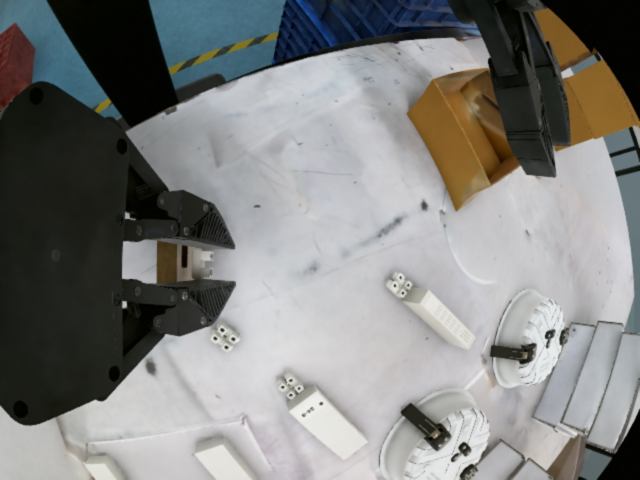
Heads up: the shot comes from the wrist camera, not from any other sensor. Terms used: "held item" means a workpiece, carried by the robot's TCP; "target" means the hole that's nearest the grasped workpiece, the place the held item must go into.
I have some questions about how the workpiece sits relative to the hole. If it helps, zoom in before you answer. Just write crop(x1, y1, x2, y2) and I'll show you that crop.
crop(140, 220, 240, 320)
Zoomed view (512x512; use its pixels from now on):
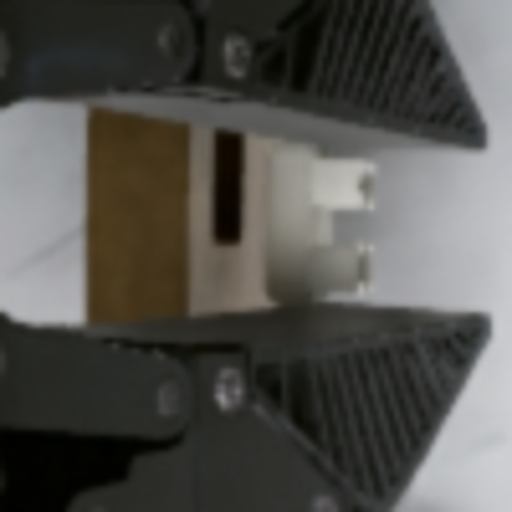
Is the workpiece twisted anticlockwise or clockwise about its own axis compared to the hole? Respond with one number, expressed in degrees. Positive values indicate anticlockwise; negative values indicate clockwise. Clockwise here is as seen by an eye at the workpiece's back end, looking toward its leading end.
-1
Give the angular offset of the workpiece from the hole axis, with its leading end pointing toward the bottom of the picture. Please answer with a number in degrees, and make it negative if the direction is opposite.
-1
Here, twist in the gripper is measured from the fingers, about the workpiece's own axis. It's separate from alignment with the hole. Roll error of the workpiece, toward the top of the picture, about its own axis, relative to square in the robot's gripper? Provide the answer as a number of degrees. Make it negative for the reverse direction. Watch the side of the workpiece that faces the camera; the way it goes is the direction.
0
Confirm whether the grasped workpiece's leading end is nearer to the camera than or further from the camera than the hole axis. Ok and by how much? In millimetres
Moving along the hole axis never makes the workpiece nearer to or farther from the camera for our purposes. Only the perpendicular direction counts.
Can't tell exactly from this view: somewhere between 3 mm nearer and 11 mm further. A closer look or another angle would help.
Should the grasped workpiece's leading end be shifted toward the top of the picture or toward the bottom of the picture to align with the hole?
up
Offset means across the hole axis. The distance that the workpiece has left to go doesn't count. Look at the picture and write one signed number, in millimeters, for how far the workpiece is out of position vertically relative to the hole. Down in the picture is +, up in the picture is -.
+9 mm
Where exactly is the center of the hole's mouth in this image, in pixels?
[229, 156]
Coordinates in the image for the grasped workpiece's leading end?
[273, 223]
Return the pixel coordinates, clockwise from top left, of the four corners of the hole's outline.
[216, 60], [246, 75], [242, 245], [211, 247]
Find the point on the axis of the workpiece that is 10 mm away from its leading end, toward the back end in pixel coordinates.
[340, 226]
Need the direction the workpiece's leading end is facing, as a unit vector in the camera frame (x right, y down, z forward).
[-0.97, -0.03, -0.25]
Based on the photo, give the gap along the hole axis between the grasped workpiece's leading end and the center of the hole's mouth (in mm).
6 mm
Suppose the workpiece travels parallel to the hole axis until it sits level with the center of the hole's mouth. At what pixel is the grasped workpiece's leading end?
[232, 222]
